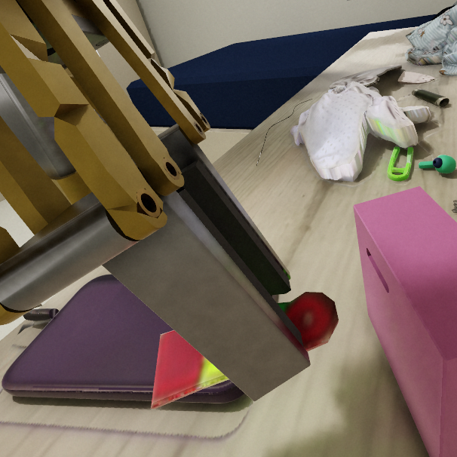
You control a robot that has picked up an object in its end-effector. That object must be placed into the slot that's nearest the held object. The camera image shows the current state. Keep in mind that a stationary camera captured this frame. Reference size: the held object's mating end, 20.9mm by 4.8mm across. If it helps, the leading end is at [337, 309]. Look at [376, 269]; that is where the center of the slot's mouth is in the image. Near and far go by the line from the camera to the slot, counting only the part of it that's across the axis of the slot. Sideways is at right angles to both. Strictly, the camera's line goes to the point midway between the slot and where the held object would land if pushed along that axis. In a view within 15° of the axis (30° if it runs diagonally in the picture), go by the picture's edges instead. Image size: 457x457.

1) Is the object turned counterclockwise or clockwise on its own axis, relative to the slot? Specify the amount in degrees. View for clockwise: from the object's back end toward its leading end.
11° clockwise

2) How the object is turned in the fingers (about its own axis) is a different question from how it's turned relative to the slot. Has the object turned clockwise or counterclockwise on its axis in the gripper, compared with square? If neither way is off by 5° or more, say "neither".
Clockwise

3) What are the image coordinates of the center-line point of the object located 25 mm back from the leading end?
[276, 330]

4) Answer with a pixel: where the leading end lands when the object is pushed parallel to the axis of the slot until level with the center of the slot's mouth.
[385, 294]
